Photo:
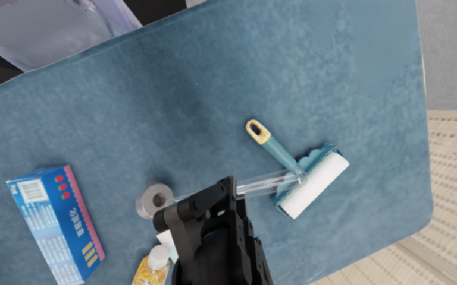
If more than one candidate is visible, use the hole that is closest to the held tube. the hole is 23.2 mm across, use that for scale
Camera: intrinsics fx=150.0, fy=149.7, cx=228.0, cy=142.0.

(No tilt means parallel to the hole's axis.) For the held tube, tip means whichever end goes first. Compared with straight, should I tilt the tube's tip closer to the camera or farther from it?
Farther from the camera.
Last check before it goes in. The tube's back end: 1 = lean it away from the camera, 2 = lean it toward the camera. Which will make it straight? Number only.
2
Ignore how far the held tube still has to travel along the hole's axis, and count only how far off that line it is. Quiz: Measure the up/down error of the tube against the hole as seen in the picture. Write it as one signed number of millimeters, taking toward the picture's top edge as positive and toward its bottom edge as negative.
-13.6 mm
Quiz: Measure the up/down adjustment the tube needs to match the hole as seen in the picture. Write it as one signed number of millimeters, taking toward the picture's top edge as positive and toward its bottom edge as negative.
+13.6 mm
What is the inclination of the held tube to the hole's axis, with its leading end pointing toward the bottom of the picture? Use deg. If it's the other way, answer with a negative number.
-1.3
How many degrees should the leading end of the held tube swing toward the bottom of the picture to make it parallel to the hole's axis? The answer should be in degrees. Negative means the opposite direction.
1.3
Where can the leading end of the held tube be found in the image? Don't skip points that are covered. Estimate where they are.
[171, 205]
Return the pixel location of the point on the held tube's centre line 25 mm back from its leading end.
[182, 202]
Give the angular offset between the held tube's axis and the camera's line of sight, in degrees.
37.5
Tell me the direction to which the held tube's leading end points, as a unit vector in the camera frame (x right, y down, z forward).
[-0.82, 0.34, 0.46]
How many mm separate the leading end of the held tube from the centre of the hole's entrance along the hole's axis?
Can't tell exactly at this size: roughly 15 to 45 mm. A closer look would settle it.
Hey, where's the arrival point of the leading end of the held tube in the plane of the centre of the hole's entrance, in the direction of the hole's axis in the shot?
[160, 208]
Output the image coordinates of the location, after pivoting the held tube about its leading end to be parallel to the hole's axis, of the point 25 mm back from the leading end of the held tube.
[181, 202]
